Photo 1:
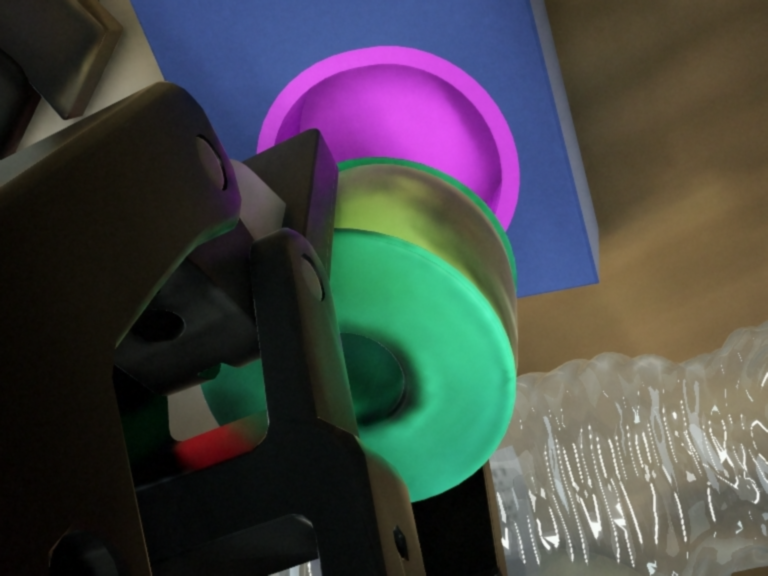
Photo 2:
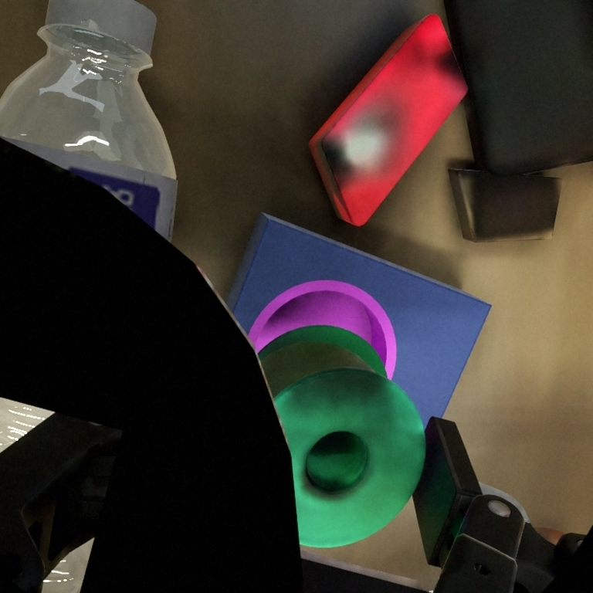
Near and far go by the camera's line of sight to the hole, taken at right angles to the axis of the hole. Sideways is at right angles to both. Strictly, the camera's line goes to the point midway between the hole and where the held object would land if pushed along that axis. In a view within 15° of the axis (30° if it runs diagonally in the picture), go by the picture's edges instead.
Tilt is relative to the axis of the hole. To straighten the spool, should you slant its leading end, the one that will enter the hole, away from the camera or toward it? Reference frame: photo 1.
toward
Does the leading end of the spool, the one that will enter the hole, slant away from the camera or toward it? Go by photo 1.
away
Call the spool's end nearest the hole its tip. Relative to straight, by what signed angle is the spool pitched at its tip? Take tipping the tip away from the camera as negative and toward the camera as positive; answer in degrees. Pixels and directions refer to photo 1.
-4°
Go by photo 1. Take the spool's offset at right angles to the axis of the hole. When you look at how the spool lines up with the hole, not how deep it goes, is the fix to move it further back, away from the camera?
No
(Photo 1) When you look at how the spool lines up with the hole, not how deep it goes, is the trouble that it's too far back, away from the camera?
Yes
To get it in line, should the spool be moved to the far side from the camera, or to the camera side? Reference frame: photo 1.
To the camera side, 2 mm.
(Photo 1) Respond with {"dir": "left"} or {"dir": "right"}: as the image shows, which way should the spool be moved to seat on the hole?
{"dir": "left"}
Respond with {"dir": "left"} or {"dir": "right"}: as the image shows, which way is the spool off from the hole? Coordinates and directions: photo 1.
{"dir": "right"}
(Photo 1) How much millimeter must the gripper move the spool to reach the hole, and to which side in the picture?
9 mm to the left
